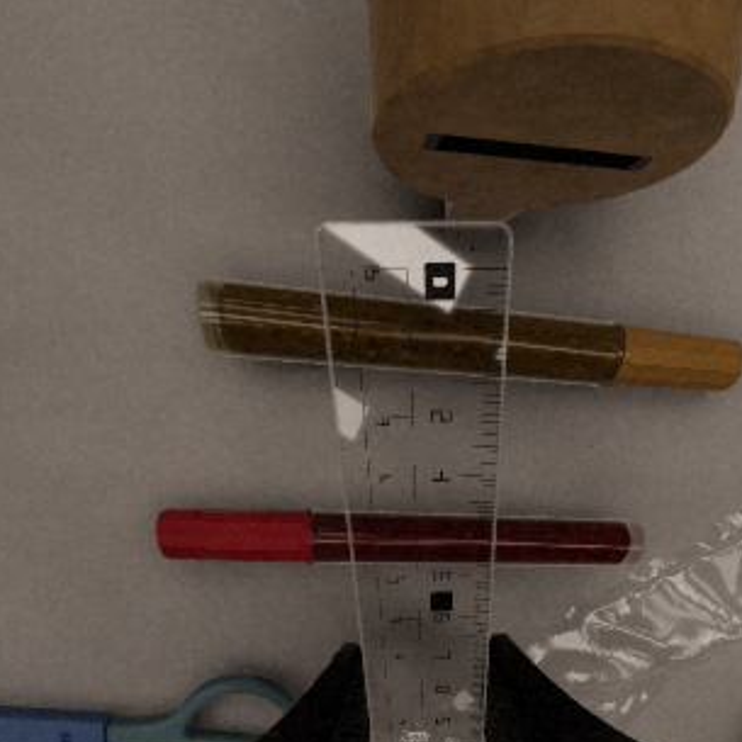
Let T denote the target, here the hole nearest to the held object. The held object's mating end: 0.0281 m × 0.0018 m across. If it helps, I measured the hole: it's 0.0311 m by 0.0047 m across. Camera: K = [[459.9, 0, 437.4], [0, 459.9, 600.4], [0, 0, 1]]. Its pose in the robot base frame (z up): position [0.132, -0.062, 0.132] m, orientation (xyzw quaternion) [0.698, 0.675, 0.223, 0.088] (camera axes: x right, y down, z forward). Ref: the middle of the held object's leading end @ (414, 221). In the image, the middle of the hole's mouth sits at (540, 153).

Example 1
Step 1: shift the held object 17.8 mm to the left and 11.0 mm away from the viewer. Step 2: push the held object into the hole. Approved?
Not yet. That move goes the wrong way. Tilt the held object's tail end 5° toward the viewer, pivoting on its leading end. Twist it 7° clockwise, as seen from its tail end. Move the held object 17.8 mm to the right and 11.0 mm away from the viewer. Then slide it straight in.
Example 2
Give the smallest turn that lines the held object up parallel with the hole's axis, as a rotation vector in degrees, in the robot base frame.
[0, -5, -2]
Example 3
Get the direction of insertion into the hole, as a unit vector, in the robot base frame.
[-1.00, 0.00, 0.00]
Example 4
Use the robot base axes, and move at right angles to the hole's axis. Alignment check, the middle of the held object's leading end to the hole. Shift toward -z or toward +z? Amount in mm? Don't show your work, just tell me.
-z, 6.1 mm
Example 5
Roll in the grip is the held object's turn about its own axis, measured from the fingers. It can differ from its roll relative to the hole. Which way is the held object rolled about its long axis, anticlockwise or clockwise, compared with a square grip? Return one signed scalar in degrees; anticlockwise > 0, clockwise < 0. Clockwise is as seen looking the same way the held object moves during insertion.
0
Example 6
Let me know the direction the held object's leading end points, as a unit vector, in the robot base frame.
[-1.00, -0.03, 0.09]
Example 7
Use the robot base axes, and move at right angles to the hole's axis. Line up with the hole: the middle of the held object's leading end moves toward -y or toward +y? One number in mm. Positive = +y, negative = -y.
20.0
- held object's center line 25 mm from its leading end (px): (419, 412)
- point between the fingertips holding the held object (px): (425, 668)
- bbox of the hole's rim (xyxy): [435, 134, 643, 169]
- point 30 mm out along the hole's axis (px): (522, 376)
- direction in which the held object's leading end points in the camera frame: [-0.01, -0.86, -0.51]
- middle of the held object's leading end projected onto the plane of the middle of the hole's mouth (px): (413, 117)
